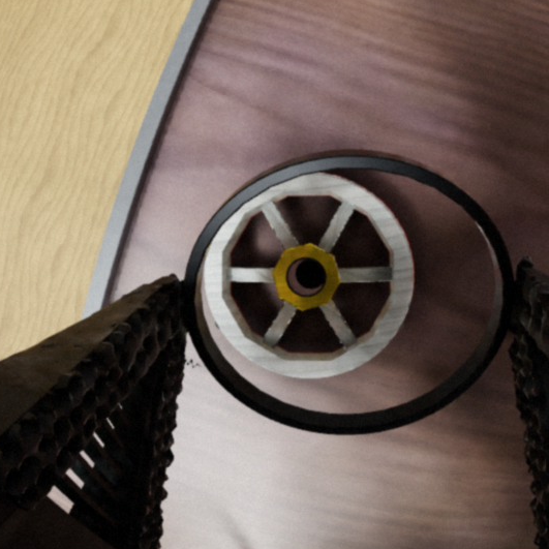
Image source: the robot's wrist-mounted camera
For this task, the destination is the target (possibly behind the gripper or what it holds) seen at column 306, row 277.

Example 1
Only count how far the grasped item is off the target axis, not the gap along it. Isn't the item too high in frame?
No

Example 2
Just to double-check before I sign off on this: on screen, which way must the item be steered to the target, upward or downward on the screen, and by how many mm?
Upward, 5 mm

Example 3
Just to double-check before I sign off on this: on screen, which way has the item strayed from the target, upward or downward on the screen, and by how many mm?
Downward, 5 mm

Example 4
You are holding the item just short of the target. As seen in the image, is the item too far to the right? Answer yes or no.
Yes

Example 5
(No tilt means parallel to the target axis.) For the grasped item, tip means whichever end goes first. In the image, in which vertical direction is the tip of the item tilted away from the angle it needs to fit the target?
Up

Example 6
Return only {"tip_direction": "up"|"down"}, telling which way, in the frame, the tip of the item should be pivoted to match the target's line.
{"tip_direction": "down"}
